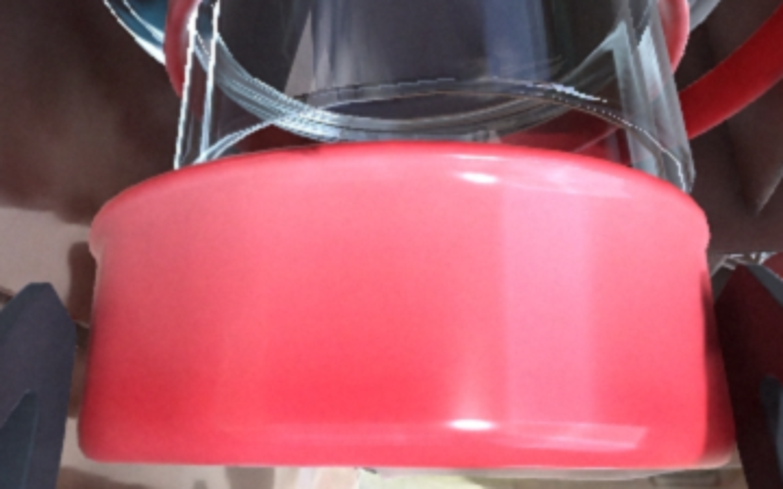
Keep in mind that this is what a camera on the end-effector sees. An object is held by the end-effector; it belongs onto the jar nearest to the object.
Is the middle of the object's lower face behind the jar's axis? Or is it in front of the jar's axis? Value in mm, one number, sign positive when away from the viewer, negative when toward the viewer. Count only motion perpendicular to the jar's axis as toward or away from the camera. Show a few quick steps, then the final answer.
Leading end at (390, 256), jar at (424, 222)
Gap along the axis ≈ 7.8 mm
Pushed straight on, it lands at (389, 218)
Its miss has a component of 4.2 px toward the viewer
Scale that way ≈ 1.92 px/mm
Offset = 4.2 / 1.92 = 2.2 mm
Answer: -2.2
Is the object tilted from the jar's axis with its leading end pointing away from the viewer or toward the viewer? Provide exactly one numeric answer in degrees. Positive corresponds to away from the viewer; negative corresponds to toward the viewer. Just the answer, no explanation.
-4
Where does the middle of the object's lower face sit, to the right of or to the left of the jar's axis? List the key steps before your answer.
Leading end at (390, 256), jar at (424, 222)
Gap along the axis ≈ 7.8 mm
Pushed straight on, it lands at (389, 218)
Its miss has a component of 34.1 px to the left
Scale that way ≈ 5.08 px/mm
Offset = 34.1 / 5.08 = 6.7 mm
Answer: Left
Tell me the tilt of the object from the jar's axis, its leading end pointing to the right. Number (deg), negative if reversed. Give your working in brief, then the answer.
Leading end at (390, 256)
30 mm back along its center line: (393, 421)
If it were straight, that would be at (393, 419)
The difference has a component of 1.2 px to the left
At about 5.71 px/mm, that's 1.2 / 5.71 = 0.2 mm
Its rear end leans asin(0.2 / 30) = 0° that way
Answer: 0
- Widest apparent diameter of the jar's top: 520 px
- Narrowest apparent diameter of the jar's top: 205 px
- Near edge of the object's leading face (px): (376, 138)
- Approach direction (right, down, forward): [0.01, -0.90, 0.43]
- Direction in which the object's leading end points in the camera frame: [0.01, -0.93, 0.36]
